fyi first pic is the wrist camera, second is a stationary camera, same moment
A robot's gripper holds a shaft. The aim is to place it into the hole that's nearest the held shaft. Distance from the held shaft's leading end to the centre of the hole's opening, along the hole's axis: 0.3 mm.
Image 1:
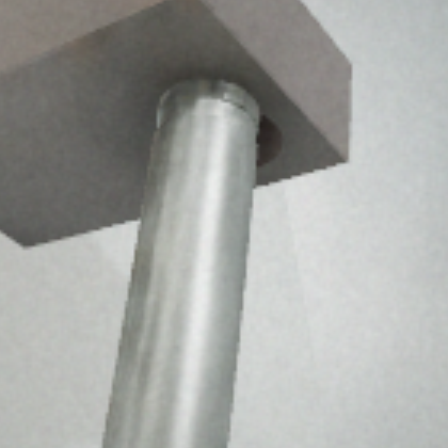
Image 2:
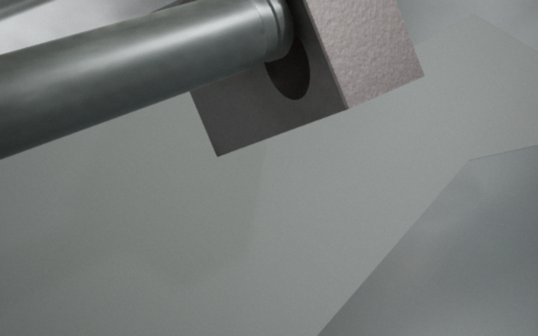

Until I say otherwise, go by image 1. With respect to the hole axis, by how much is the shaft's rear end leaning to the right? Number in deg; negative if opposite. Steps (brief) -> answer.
Leading end at (209, 107)
50 mm back along its center line: (178, 351)
If it were straight, that would be at (173, 350)
The difference has a component of 5.7 px to the right
At about 6.21 px/mm, that's 5.7 / 6.21 = 0.9 mm
Its rear end leans asin(0.9 / 50) = 1° that way, so its leading end points to the left
Answer: 1

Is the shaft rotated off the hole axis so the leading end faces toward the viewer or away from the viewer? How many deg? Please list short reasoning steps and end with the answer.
Leading end at (209, 107)
50 mm back along its center line: (178, 351)
If it were straight, that would be at (173, 350)
The difference has a component of 0.1 px away from the viewer
At about 2.35 px/mm, that's 0.1 / 2.35 = 0.0 mm
Its rear end leans asin(0.0 / 50) = 0° that way
Answer: 0°

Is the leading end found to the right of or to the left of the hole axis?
Left

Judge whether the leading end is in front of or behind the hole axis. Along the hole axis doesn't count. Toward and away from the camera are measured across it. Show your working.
Image 1: leading end at (209, 107), hole at (228, 138)
Image 2: leading end at (272, 20), hole at (284, 60)
Let g be the gap along the axis, d the offset away from image 1's camera, and s the offset to the right in image 1
s ≈ -4.5 mm
In image 1 it looks -5.5 mm out along the axis: 0.81 g + 0.59 d + 0.01 s = -5.5
In image 2 it looks -10.6 mm across the axis (down is positive): 0.85 d + 0.52 s = -10.6
Solving: g = 0.3 mm, d = -9.7 mm
Answer: In front

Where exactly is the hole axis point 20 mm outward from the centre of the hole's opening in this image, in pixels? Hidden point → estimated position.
(217, 224)

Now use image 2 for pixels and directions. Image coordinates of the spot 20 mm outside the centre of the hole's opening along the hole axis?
(219, 83)

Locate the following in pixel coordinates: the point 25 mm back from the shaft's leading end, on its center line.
(187, 47)

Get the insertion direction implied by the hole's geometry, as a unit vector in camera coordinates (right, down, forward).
[0.82, -0.38, 0.43]

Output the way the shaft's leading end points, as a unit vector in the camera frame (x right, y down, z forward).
[0.81, -0.38, 0.44]

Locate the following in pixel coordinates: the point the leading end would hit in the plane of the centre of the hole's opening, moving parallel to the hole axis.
(273, 20)

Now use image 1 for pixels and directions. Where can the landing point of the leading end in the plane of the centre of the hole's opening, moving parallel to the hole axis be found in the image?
(210, 106)
